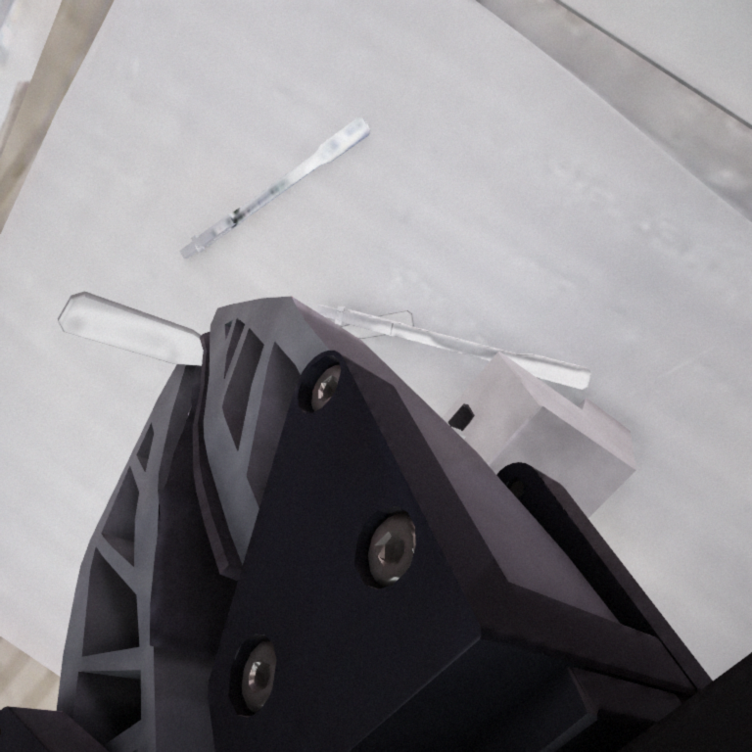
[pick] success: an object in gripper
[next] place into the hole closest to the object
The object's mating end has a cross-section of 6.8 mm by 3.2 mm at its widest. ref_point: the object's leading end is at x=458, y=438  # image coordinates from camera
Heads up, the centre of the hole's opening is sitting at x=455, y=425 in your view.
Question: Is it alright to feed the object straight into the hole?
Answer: No. Swing the object's tail end 9 degrees toward the top of the picture and 22 degrees to the far side, pivoting on its leading end. Twist it 2 degrees counterclockwise, as seen from its tail end. Shift the object 2.5 mm toward the top of the picture and 9.9 mm to the far side. Then slide it straight in.
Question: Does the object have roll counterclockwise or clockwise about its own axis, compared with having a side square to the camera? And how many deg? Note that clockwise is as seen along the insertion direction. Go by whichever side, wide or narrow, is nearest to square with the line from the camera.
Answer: Clockwise, 30 degrees
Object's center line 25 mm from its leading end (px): x=397, y=418
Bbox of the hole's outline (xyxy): [440, 405, 472, 446]
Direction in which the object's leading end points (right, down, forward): [0.68, 0.26, 0.69]
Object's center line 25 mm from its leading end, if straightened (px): x=385, y=393
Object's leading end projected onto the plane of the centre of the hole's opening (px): x=466, y=443
